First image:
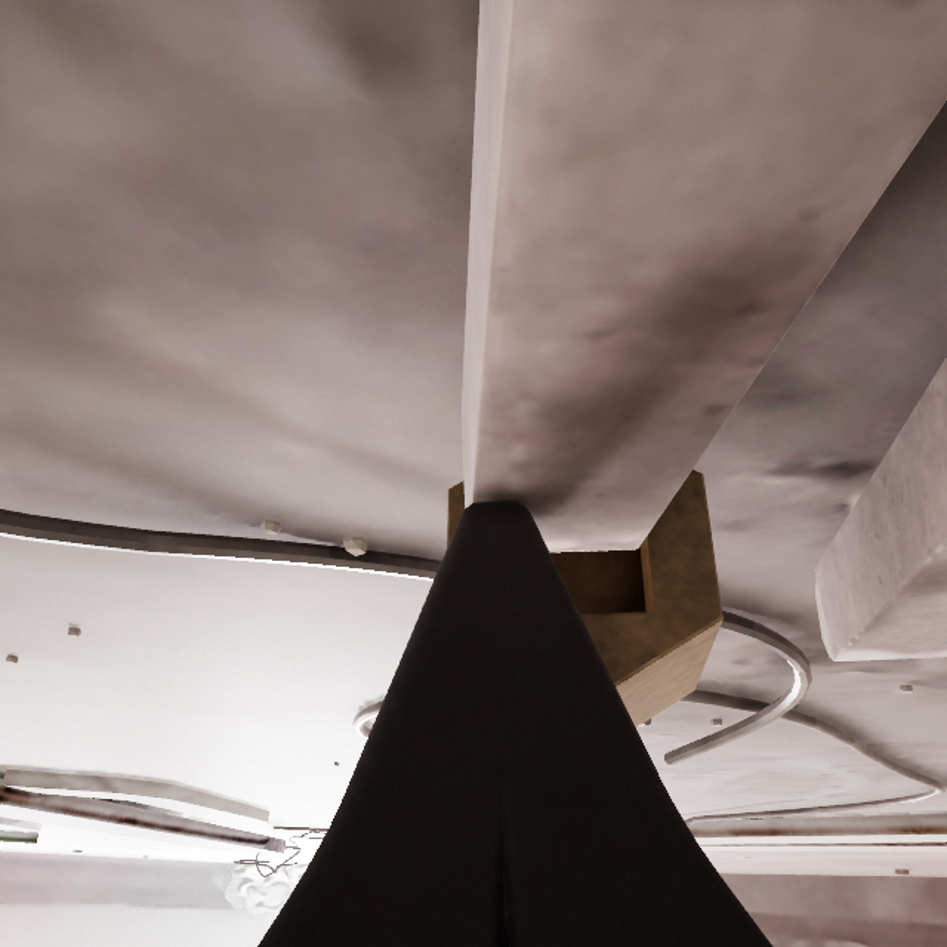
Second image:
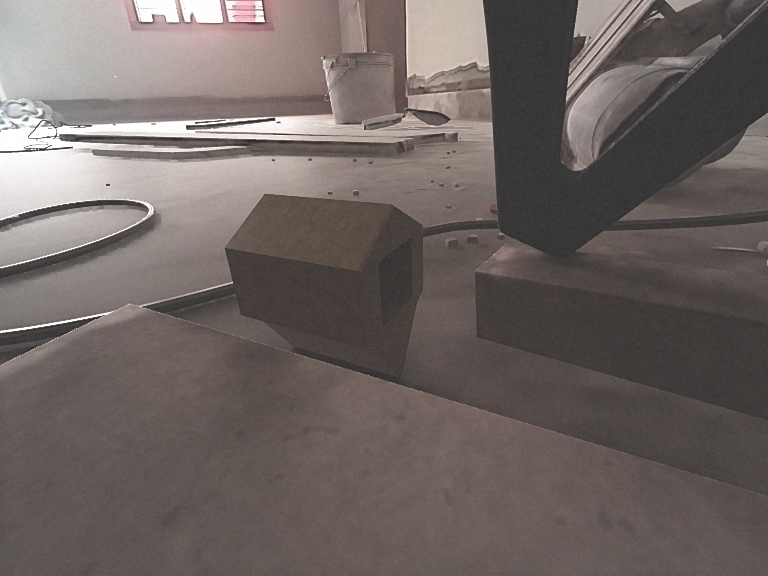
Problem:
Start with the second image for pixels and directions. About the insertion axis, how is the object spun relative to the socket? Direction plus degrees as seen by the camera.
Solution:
CCW 2.3°
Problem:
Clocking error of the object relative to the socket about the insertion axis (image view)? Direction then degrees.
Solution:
CCW 2.3 deg
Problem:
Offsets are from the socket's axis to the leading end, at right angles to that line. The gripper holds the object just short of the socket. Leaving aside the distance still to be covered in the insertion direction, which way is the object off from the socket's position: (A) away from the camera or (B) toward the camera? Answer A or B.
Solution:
A
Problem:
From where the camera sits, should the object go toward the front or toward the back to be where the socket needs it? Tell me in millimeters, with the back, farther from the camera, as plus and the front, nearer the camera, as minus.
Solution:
-1.4 mm
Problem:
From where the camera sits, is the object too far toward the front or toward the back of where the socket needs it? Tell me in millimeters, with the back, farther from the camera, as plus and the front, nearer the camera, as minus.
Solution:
+1.4 mm
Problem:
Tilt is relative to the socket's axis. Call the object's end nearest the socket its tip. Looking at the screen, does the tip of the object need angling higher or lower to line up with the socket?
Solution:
Lower
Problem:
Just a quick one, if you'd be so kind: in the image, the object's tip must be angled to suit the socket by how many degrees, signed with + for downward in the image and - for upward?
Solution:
+1.9°
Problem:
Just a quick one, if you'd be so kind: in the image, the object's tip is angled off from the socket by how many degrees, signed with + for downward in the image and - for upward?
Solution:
-1.9°
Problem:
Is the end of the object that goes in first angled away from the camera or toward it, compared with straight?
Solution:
away
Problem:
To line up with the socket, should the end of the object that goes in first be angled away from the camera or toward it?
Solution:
toward
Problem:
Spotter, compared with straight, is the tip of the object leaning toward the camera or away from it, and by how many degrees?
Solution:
Away from the camera, 11.0°
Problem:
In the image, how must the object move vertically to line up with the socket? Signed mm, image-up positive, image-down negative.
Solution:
-1.8 mm
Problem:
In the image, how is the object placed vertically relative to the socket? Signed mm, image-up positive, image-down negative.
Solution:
+1.8 mm
